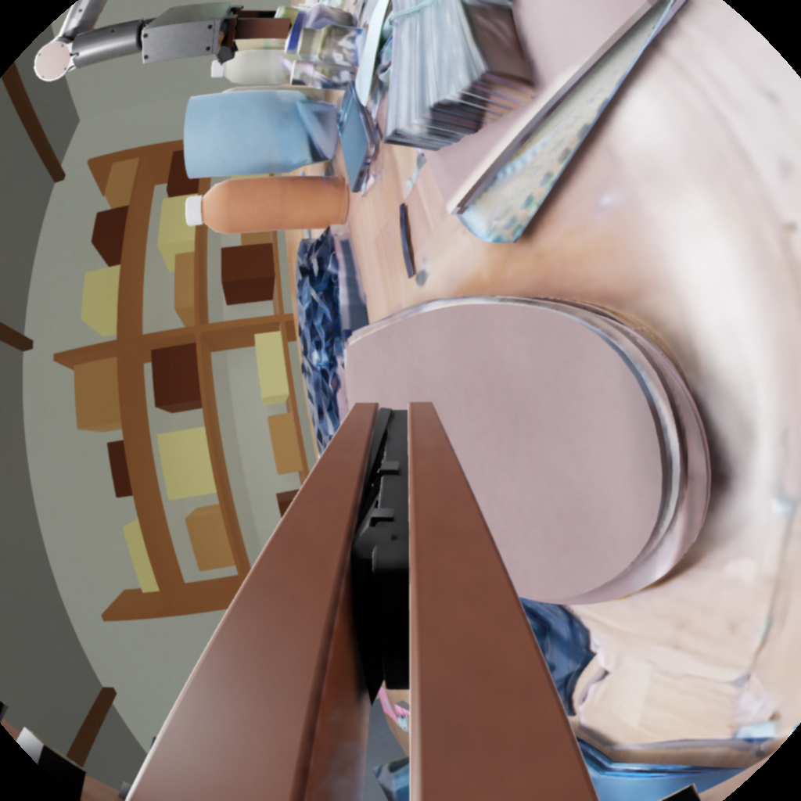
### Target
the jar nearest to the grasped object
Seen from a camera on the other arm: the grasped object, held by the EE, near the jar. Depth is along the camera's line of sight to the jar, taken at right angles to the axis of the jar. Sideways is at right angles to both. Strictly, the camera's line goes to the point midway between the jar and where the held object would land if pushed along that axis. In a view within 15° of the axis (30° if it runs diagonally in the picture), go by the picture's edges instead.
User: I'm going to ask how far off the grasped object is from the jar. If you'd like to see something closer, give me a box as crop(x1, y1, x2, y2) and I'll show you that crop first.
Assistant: crop(230, 0, 330, 100)
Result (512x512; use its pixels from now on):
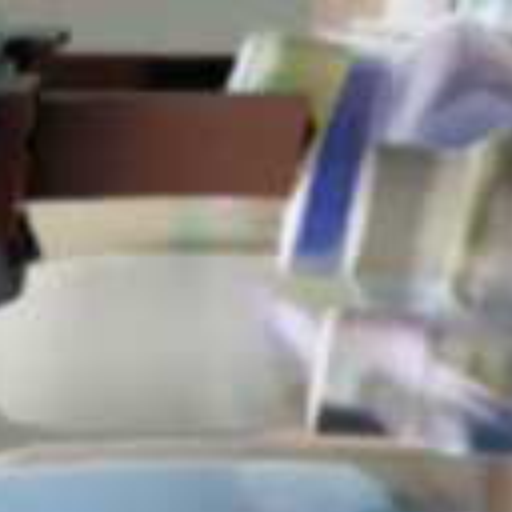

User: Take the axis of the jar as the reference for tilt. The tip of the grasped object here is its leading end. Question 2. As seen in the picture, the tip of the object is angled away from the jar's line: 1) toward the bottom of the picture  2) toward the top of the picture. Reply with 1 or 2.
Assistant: 1

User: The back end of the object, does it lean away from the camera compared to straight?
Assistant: No

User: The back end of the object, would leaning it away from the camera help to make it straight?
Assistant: Yes

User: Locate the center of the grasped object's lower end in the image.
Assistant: (314, 128)

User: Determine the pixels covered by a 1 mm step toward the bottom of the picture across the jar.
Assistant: 3.7

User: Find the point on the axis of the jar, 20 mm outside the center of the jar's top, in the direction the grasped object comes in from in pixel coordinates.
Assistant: (274, 204)

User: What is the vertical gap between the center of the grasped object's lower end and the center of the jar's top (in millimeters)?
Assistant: 13.5

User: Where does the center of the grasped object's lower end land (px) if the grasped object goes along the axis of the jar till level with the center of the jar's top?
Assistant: (371, 132)
